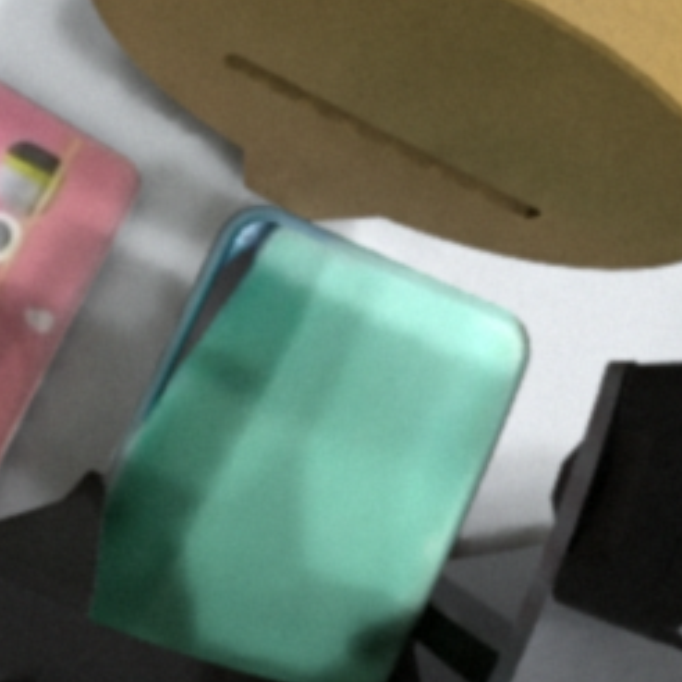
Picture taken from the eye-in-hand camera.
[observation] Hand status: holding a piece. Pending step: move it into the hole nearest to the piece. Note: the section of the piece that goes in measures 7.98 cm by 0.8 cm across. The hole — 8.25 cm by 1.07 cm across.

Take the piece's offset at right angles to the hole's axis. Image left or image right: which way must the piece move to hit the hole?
Image left
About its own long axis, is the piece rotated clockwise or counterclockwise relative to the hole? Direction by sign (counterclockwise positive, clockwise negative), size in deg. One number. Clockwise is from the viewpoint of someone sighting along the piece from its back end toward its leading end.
1.4
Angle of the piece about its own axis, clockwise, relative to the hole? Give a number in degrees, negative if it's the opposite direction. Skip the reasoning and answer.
-1.4
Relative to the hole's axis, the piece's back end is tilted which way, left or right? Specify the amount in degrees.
right, 0.4°
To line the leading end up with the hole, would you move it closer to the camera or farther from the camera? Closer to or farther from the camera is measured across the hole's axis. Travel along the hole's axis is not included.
closer
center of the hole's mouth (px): (388, 141)
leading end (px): (397, 262)
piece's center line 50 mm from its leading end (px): (310, 462)
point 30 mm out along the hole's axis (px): (335, 262)
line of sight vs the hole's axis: 71.9°
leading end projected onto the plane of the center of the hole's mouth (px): (433, 174)
